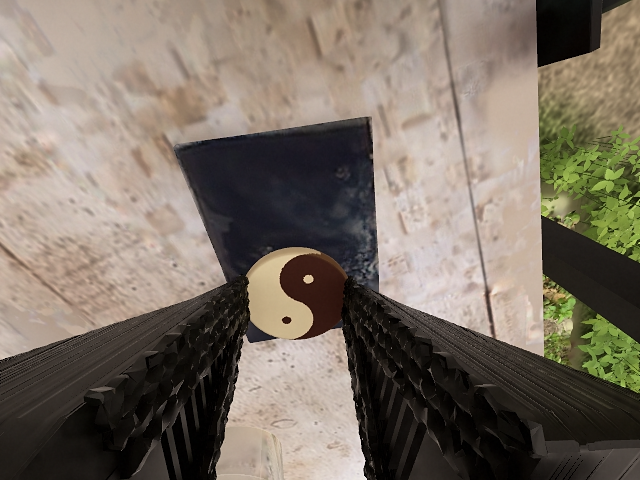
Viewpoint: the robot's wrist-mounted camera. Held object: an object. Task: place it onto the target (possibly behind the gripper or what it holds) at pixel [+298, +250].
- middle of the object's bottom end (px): (297,293)
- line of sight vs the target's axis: 30 deg
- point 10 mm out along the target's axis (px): (297,261)
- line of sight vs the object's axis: 35 deg
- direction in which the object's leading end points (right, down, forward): [-0.08, -0.40, 0.91]
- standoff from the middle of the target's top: 33.9 mm
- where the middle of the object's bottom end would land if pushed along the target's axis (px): (298,249)

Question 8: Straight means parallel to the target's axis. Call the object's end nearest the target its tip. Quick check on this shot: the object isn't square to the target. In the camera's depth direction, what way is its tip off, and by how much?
Away from the camera, 4°
